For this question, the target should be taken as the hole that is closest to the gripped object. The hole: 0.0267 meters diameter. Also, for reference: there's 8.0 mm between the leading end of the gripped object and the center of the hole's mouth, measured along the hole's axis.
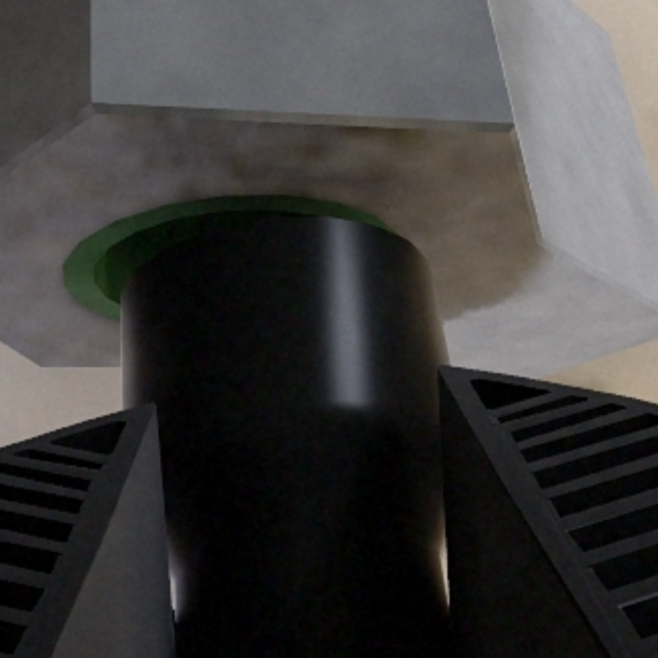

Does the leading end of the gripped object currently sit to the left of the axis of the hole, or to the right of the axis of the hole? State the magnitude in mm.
4 mm right

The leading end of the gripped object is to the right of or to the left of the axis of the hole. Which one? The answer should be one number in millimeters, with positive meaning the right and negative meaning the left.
4

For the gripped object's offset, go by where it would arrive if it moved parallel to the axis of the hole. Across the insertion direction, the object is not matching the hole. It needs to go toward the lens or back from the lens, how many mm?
Back from the lens, 12 mm.

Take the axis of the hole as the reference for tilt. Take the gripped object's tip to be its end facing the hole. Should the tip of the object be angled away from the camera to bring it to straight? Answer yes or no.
no

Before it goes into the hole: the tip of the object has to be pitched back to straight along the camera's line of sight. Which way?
Toward the lens
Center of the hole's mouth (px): (233, 270)
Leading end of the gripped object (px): (277, 299)
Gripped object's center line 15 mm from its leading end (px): (296, 477)
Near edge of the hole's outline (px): (226, 210)
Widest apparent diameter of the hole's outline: 278 px
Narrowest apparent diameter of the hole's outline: 108 px
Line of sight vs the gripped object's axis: 63°
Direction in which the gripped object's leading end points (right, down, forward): [-0.08, -0.78, 0.62]
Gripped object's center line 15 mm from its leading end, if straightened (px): (294, 484)
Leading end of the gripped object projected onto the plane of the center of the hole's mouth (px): (269, 213)
